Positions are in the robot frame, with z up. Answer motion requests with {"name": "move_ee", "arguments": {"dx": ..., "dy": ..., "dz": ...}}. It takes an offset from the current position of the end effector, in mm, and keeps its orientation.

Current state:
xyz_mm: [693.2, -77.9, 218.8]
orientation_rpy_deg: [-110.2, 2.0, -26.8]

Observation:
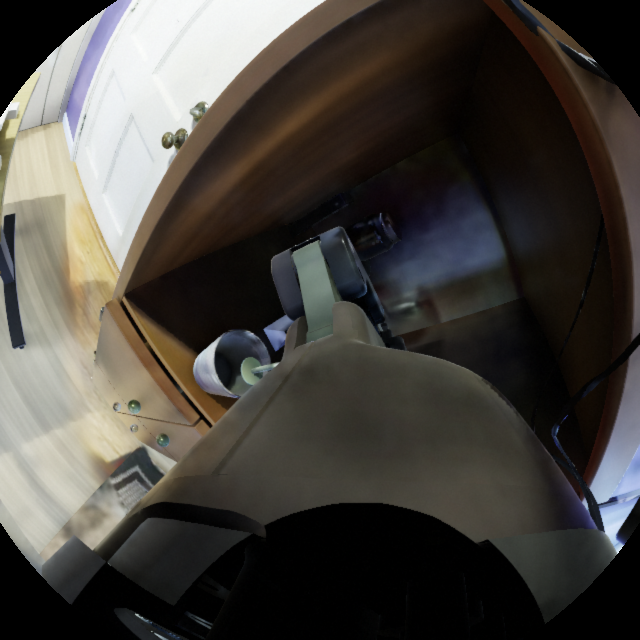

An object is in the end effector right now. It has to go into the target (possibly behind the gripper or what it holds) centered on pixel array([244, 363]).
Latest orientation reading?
[-110.2, 2.0, -26.8]
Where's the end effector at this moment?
[693.2, -77.9, 218.8]
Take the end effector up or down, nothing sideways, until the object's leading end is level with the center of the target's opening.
{"name": "move_ee", "arguments": {"dx": 0.0, "dy": 0.0, "dz": -9.8}}
